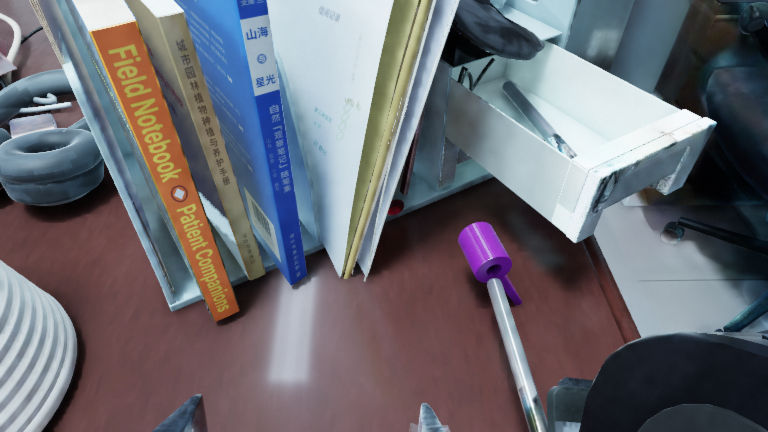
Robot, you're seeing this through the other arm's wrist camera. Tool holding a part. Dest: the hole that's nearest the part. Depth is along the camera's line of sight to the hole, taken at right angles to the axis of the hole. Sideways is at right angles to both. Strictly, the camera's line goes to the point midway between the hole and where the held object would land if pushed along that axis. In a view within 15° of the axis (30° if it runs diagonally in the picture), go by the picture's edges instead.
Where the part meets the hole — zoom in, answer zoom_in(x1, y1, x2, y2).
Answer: zoom_in(450, 230, 550, 330)
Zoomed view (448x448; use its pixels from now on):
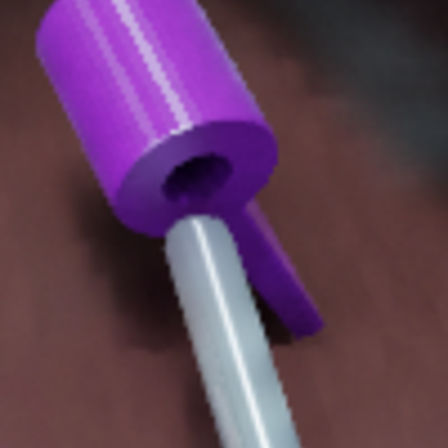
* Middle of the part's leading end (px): (194,230)
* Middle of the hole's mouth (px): (197,179)
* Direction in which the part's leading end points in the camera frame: [-0.05, -0.60, 0.80]
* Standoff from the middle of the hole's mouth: 4.4 mm
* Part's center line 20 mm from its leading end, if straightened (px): (249,335)
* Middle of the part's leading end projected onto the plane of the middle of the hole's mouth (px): (182,208)
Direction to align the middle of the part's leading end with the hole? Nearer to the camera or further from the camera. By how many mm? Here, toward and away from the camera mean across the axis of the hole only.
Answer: Nearer, 5.2 mm
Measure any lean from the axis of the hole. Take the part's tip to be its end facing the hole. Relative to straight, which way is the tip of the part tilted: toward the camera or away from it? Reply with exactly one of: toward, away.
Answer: away
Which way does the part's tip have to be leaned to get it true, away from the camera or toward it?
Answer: Toward
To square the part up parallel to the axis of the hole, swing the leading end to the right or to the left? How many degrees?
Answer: Left, 7°
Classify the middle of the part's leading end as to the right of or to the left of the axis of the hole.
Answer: Left
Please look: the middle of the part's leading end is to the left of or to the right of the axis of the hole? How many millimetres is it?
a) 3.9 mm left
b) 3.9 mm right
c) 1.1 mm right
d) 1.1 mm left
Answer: a
